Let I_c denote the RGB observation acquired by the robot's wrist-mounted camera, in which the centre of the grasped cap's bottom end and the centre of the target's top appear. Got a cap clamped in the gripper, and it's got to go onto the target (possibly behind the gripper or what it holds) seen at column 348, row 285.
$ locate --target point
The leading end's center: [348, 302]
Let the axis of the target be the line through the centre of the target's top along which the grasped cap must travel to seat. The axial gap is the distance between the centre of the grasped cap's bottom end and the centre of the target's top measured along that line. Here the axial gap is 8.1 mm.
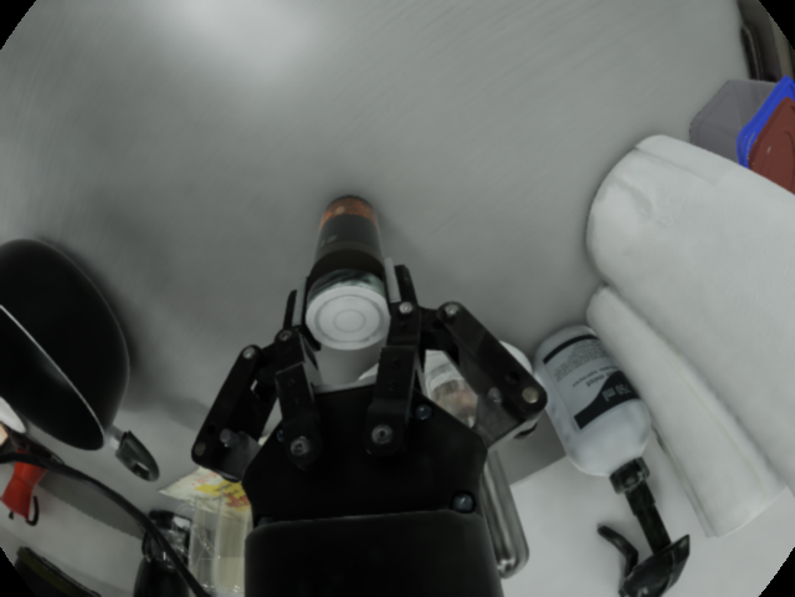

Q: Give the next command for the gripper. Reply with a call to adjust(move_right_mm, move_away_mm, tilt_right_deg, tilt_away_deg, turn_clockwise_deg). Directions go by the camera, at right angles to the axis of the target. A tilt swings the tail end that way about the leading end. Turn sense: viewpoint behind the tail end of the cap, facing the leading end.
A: adjust(-0.2, -4.8, -2, -5, 0)
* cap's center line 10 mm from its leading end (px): [349, 317]
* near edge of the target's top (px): [348, 248]
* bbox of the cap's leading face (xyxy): [307, 269, 389, 331]
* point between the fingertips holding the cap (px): [349, 277]
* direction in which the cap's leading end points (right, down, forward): [-0.15, -0.66, 0.74]
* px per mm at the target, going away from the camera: 1.7
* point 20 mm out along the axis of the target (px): [348, 309]
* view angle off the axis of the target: 33 degrees
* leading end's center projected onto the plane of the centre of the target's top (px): [348, 293]
